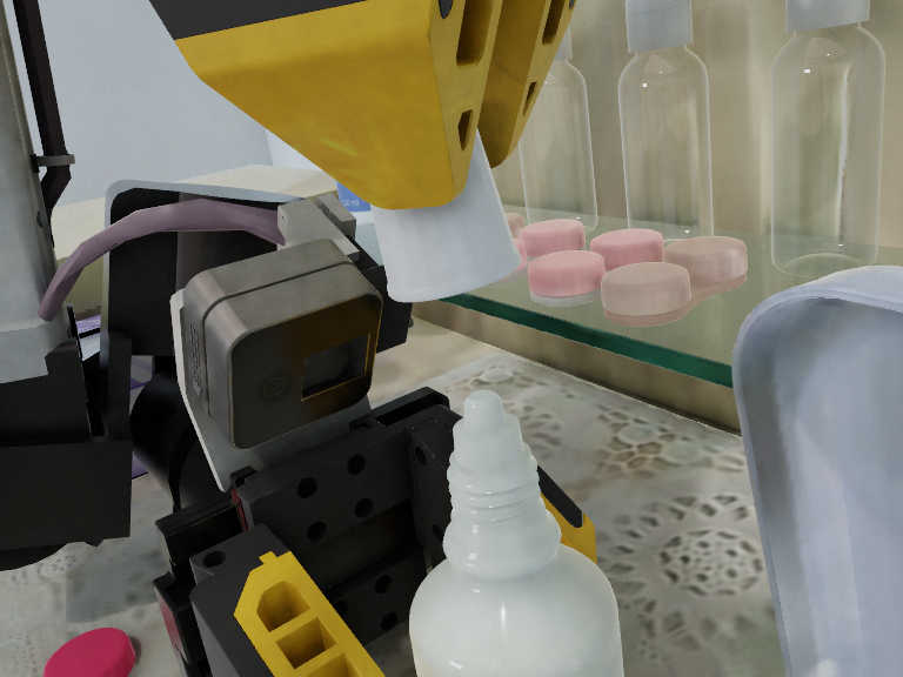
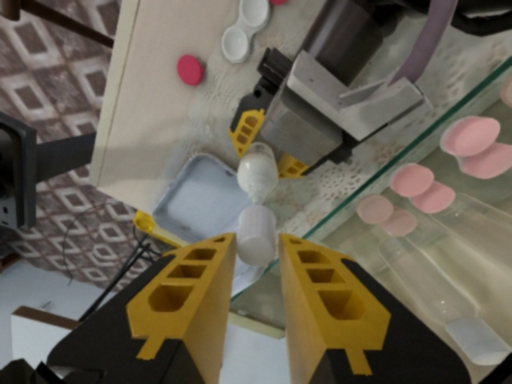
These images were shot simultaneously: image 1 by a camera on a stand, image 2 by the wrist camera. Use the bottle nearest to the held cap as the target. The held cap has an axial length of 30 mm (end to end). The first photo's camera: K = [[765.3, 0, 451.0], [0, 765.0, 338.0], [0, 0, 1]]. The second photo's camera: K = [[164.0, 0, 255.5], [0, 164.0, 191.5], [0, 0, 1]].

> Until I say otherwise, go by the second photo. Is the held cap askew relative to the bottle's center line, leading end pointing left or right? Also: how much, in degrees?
0°

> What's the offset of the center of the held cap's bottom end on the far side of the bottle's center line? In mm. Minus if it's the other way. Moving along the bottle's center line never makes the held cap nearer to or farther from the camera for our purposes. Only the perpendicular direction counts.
-2

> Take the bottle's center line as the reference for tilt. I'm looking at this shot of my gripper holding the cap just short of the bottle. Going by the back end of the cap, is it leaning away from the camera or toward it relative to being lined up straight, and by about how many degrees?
Toward the camera, 7°

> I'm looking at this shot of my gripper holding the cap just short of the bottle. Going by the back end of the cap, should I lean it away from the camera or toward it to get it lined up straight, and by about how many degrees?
Away from the camera, 7°
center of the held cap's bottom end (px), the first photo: (455, 278)
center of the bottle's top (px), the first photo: (481, 395)
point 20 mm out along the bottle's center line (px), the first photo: (465, 295)
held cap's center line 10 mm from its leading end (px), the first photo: (440, 225)
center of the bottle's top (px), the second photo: (257, 203)
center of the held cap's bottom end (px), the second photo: (257, 220)
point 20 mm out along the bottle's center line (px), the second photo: (256, 219)
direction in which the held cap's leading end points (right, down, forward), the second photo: [0.02, -0.39, 0.92]
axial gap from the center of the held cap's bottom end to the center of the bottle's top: 23 mm
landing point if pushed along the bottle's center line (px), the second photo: (257, 201)
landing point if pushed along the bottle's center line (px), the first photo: (473, 394)
